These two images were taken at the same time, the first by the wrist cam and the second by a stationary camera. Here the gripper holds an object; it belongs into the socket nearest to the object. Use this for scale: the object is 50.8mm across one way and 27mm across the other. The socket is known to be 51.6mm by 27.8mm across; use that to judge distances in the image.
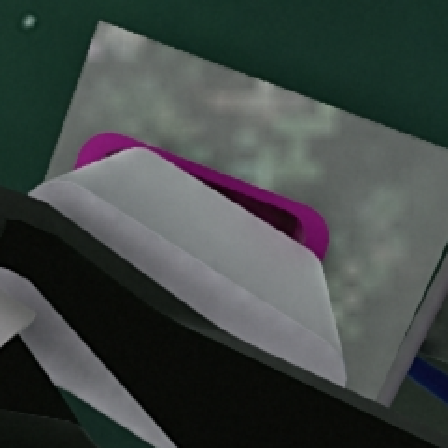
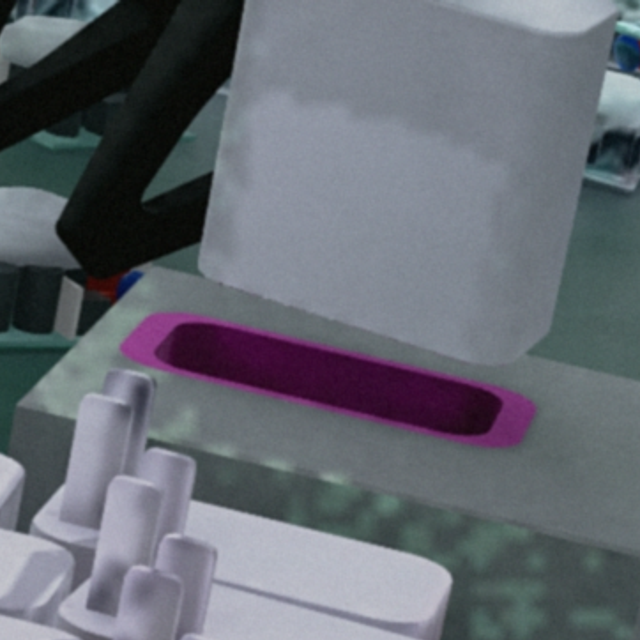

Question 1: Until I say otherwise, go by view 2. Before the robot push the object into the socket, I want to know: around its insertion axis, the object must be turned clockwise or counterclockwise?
Counterclockwise

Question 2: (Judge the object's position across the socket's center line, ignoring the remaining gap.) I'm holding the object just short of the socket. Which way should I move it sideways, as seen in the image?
Left.

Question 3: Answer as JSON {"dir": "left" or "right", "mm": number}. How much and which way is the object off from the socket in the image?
{"dir": "right", "mm": 4.0}

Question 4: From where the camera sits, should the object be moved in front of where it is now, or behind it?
behind

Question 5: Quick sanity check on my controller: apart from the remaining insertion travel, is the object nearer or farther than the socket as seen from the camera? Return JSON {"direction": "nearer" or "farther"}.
{"direction": "nearer"}

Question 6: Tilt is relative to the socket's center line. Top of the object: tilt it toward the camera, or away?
Away
